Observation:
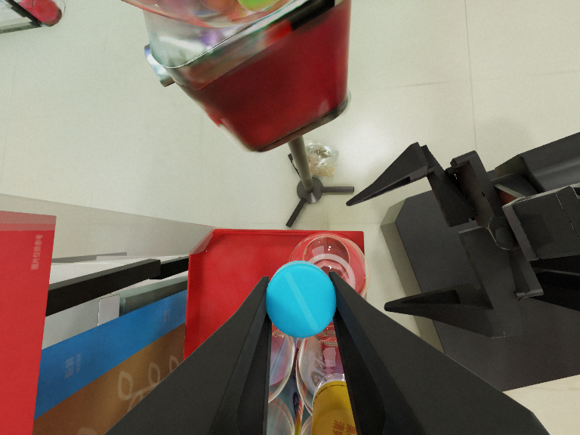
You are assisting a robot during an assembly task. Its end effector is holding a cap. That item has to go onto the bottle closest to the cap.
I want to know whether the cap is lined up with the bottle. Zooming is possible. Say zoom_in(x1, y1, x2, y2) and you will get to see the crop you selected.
zoom_in(200, 210, 380, 390)
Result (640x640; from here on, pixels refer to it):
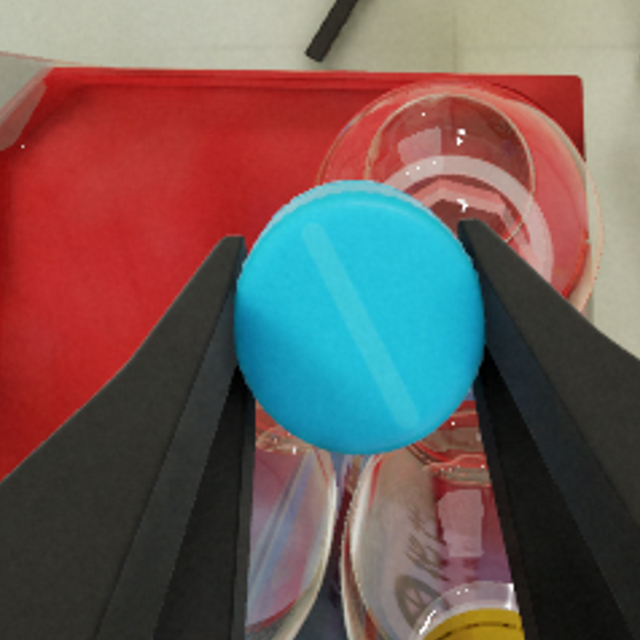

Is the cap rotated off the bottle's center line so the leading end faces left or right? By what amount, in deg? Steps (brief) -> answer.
Leading end at (354, 290)
20 mm back along its center line: (359, 322)
If it were straight, that would be at (335, 328)
The difference has a component of 23.3 px right
At about 8.9 px/mm, that's 23.3 / 8.9 = 2.6 mm
Its tail end leans asin(2.6 / 20) = 7° that way, so its leading end points left
So: left, 7°

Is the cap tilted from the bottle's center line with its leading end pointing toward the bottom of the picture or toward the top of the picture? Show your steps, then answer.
Leading end at (354, 290)
20 mm back along its center line: (359, 322)
If it were straight, that would be at (335, 328)
The difference has a component of 6.5 px toward the top of the picture
At about 9.23 px/mm, that's 6.5 / 9.23 = 0.7 mm
Its tail end leans asin(0.7 / 20) = 2° that way, so its leading end points toward the bottom of the picture
So: down
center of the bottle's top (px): (454, 275)

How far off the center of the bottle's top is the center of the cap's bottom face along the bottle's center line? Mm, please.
Unclear from nearly end-on: probably 0 to 9 mm. A side view would help.
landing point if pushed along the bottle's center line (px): (359, 281)
